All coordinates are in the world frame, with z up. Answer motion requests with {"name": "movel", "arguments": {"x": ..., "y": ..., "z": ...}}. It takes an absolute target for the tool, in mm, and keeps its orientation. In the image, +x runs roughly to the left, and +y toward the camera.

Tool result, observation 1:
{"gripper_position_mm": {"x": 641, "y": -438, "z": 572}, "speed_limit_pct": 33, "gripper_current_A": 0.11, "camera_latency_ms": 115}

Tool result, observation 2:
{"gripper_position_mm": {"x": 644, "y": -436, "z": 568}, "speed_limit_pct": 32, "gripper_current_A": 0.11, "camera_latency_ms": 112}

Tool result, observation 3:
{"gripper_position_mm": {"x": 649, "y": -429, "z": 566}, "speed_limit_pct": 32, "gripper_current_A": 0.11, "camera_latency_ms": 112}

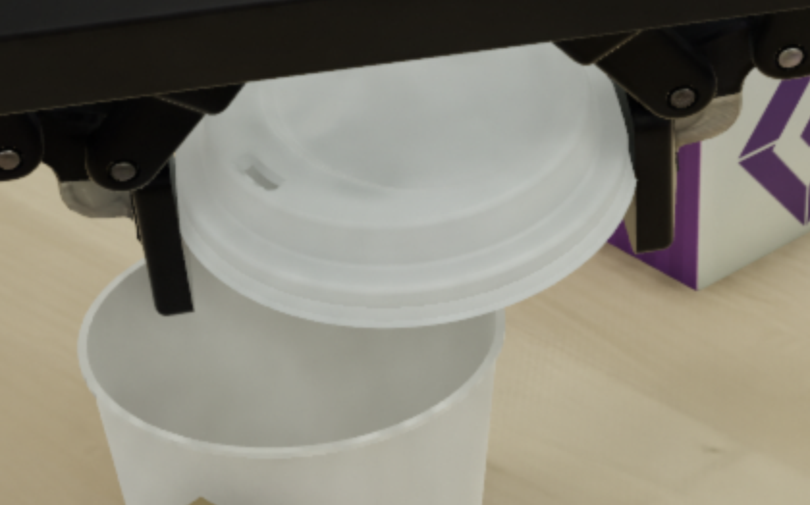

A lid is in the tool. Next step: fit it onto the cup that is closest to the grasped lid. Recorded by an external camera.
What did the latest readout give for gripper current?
0.11 A

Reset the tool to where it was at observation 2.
{"name": "movel", "arguments": {"x": 644, "y": -436, "z": 568}}
